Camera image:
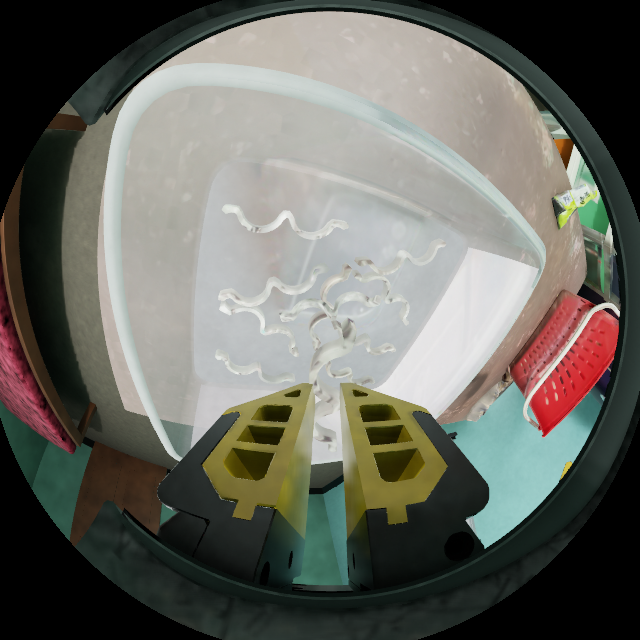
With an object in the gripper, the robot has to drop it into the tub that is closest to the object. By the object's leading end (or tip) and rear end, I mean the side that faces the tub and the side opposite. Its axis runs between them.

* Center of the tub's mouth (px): [362, 385]
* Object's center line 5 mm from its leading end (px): [326, 402]
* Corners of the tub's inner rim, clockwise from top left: [135, 86], [547, 259], [408, 443], [179, 459]
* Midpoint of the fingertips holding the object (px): [327, 392]
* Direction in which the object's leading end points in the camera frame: [0.01, -0.45, 0.89]
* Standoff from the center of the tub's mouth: 9.3 mm
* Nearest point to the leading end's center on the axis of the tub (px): [368, 398]
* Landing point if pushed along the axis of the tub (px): [321, 378]

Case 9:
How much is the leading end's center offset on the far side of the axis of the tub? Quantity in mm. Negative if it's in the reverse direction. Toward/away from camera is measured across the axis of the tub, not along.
-17.8

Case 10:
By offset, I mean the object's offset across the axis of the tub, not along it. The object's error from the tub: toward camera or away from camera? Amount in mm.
Toward camera, 17.8 mm.

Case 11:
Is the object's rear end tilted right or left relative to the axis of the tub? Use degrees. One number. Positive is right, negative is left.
-9.8

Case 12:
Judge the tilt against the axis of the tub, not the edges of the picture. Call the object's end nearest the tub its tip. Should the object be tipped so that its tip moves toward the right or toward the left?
Its tip should move toward the left.

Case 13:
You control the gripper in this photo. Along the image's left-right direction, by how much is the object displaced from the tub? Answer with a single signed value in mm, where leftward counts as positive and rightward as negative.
+18.0 mm

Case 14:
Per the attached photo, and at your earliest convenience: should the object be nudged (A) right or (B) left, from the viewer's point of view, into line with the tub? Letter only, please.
A

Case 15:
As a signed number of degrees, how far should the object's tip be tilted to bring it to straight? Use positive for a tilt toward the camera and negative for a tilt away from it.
+13.4°

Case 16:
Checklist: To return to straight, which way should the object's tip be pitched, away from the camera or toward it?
The tip should be pitched 13.4° toward the camera.
